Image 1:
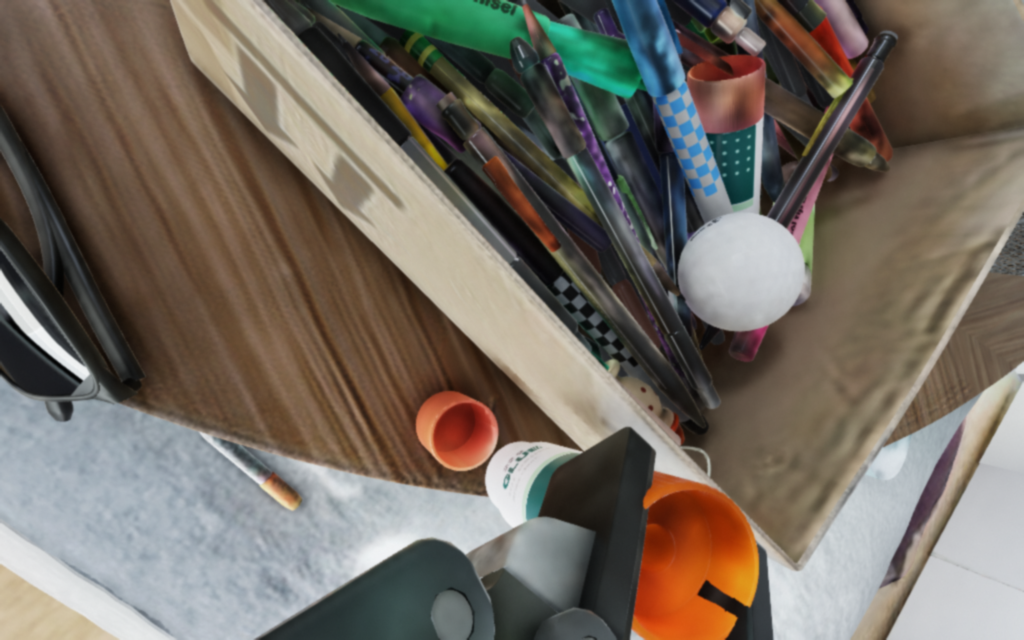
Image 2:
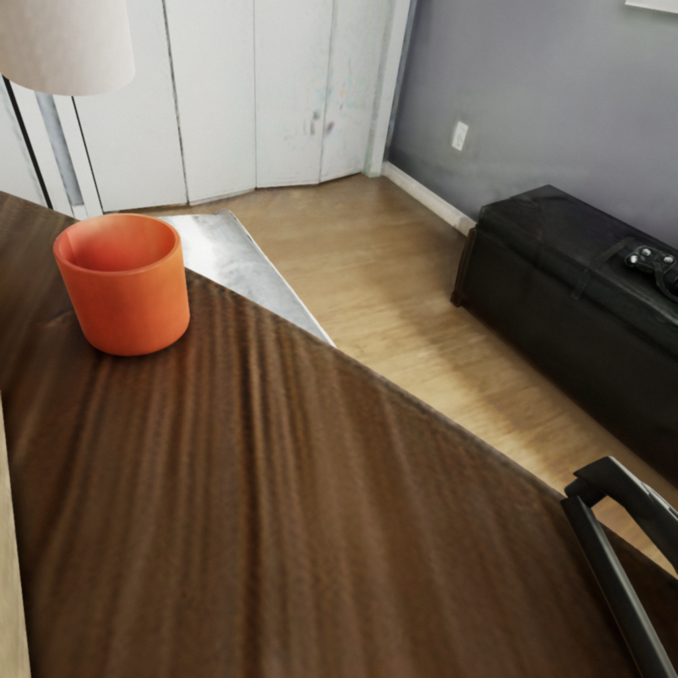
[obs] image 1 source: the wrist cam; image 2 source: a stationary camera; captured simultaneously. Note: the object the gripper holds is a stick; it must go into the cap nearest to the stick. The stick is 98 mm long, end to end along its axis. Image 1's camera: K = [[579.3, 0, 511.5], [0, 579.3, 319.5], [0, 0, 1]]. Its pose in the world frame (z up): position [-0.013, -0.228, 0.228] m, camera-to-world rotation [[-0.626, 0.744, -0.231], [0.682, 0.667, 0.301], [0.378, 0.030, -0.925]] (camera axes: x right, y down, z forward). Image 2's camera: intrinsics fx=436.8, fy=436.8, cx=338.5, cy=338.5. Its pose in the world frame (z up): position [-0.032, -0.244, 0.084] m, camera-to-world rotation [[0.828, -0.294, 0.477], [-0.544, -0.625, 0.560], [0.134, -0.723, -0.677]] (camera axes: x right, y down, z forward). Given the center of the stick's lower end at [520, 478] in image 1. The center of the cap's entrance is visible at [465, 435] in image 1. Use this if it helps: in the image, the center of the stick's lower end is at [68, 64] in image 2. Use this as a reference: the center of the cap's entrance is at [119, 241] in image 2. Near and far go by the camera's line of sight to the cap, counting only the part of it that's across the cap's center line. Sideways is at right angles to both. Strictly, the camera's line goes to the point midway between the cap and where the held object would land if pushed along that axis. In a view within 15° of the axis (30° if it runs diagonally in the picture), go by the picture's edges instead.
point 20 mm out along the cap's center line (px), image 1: [483, 448]
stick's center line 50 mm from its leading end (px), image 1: [578, 508]
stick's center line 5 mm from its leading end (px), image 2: [61, 35]
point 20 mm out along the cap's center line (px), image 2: [98, 151]
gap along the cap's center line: 32 mm
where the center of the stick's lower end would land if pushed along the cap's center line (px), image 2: [106, 217]
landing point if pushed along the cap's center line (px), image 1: [487, 454]
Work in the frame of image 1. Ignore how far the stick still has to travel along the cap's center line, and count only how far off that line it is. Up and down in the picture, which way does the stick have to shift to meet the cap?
Up
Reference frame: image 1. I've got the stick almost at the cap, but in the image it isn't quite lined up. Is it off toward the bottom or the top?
bottom
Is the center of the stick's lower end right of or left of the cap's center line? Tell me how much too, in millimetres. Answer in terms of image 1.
right, 9 mm
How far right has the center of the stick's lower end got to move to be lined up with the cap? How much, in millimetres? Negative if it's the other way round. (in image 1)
-9
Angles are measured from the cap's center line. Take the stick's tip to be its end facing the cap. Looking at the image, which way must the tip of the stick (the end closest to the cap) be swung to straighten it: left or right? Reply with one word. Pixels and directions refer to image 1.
left
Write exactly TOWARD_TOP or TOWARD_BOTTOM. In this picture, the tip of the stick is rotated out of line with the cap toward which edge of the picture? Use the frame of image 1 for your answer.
TOWARD_BOTTOM
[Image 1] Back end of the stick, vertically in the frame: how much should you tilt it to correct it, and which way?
9°, down
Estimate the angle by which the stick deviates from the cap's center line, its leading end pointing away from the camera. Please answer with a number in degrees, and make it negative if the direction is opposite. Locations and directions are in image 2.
11
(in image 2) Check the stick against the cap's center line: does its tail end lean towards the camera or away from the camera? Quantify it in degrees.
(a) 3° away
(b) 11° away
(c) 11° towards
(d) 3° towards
c
